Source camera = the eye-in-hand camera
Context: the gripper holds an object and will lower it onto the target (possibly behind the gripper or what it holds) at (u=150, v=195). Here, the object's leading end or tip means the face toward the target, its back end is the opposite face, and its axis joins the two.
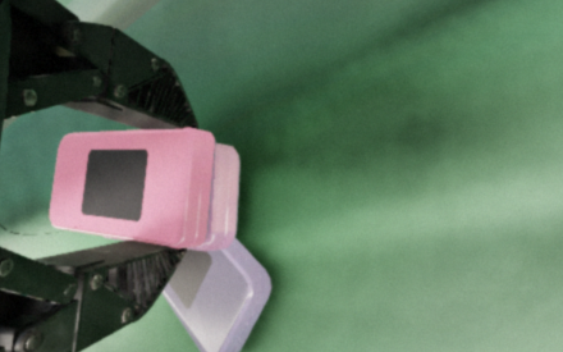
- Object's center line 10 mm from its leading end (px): (122, 183)
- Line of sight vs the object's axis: 54°

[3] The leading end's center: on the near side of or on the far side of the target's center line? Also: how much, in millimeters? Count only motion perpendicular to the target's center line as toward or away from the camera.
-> 2.8 mm to the near side

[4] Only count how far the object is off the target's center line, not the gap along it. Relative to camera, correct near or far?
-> Far
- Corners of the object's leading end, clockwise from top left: (87, 139), (218, 135), (208, 245), (76, 224)
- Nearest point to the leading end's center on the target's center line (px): (136, 194)

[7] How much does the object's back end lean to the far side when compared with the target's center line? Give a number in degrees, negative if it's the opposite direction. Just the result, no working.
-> -7
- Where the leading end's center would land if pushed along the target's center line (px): (154, 185)

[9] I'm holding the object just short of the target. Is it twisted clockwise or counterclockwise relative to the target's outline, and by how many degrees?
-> Clockwise, 2 degrees.

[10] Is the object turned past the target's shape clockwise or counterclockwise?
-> clockwise
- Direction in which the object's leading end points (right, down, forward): [0.47, 0.13, 0.87]
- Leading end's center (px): (139, 184)
